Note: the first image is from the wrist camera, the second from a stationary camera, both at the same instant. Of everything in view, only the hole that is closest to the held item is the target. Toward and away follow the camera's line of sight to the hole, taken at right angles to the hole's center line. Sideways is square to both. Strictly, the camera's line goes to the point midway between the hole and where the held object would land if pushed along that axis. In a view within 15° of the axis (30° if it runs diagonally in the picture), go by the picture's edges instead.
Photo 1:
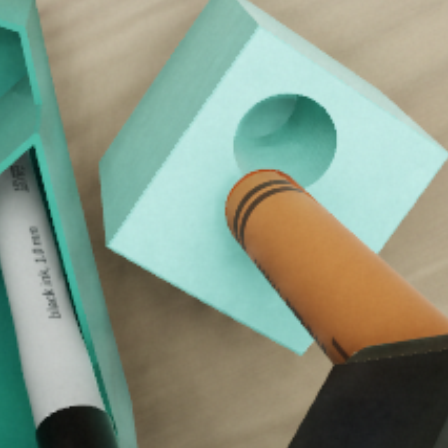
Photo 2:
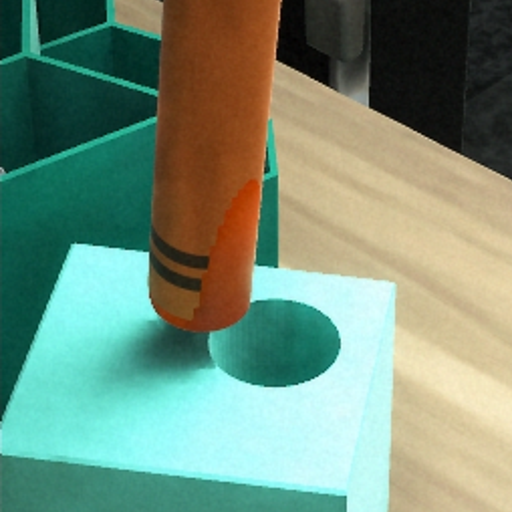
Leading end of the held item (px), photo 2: (199, 298)
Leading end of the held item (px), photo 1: (263, 206)
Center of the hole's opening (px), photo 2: (275, 342)
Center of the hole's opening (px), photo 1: (285, 143)
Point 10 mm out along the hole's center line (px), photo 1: (296, 160)
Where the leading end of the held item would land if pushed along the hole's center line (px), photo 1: (256, 192)
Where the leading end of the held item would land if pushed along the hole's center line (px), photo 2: (201, 337)
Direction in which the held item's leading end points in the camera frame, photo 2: [-0.20, 0.68, 0.71]

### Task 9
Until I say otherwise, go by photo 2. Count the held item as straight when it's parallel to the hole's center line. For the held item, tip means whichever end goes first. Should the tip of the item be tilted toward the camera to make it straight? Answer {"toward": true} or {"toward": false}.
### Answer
{"toward": true}

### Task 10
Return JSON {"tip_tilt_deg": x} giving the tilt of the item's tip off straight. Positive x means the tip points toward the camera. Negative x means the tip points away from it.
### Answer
{"tip_tilt_deg": -3.8}
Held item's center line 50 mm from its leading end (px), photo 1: (359, 309)

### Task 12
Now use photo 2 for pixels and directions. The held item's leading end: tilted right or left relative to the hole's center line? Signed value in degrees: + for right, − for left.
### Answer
-4.9

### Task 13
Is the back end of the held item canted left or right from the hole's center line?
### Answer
Right
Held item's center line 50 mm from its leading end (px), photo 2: (221, 23)
